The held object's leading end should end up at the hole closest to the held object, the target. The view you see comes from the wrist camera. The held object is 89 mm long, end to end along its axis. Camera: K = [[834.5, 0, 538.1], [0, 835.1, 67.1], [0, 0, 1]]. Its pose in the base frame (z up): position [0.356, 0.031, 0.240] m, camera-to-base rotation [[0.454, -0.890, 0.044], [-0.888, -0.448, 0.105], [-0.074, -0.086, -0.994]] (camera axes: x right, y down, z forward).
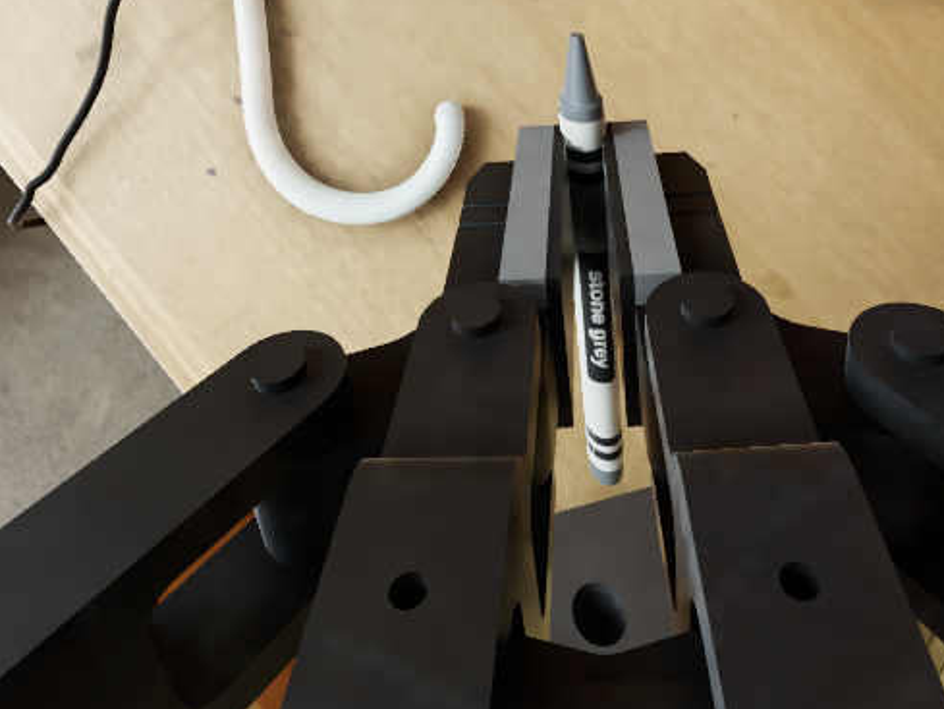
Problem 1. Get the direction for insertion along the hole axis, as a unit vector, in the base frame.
[-0.77, -0.45, -0.45]
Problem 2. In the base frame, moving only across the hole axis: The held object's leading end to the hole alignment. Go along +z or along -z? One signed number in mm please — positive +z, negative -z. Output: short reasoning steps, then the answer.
Move right ≈ -3.5 mm, along [0.52, -0.85, -0.03]
Move to the far side ≈ -9.3 mm, along [0.37, 0.26, -0.89]
z: -3.5 × -0.03 + -9.3 × -0.89 = 8.4 mm
Final answer: +8.4
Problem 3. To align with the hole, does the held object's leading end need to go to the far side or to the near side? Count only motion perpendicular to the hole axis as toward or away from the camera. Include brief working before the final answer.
Leading end at (606, 469), hole at (599, 613)
Gap along the axis ≈ 24.7 mm
Pushed straight in, it lands at (613, 565)
Its miss has a component of 46.9 px to the far side
Scale that way ≈ 5.05 px/mm
Offset = 46.9 / 5.05 = 9.3 mm
Final answer: near side
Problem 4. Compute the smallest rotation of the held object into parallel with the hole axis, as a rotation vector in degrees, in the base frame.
[-3, 5, 0]
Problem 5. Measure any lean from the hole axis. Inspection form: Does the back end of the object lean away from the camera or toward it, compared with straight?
The back end leans 6° toward the camera.
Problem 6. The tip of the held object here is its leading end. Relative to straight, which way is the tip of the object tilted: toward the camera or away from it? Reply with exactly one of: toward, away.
away
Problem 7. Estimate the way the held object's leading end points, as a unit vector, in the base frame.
[-0.72, -0.42, -0.55]
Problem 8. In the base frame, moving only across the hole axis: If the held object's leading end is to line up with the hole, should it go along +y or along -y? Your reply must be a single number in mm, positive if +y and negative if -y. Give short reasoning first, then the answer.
Move right ≈ -3.5 mm, along [0.52, -0.85, -0.03]
Move to the far side ≈ -9.3 mm, along [0.37, 0.26, -0.89]
y: -3.5 × -0.85 + -9.3 × 0.26 = 0.6 mm
Final answer: +0.6
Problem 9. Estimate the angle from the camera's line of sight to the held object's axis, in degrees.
36°
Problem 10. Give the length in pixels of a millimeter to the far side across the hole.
5.3
